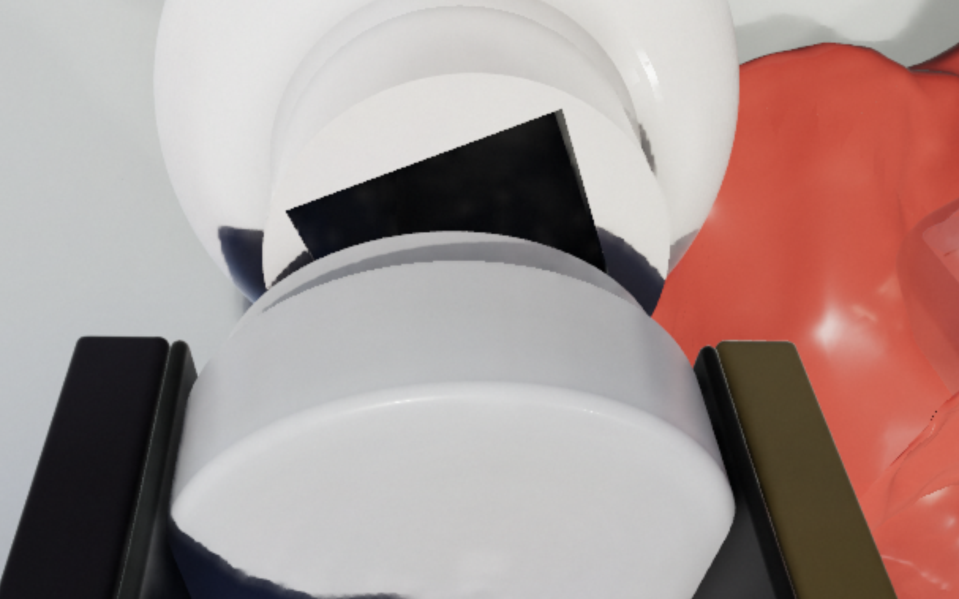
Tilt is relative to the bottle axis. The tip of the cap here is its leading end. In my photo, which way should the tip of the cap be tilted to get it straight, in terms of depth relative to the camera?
Away from the camera
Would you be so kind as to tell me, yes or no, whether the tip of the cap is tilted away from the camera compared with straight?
No
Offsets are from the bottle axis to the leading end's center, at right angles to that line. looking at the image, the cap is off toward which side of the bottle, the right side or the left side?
the left side
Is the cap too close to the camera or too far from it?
Too far
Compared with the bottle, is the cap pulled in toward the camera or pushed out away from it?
Pushed out
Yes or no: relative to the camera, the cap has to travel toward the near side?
Yes
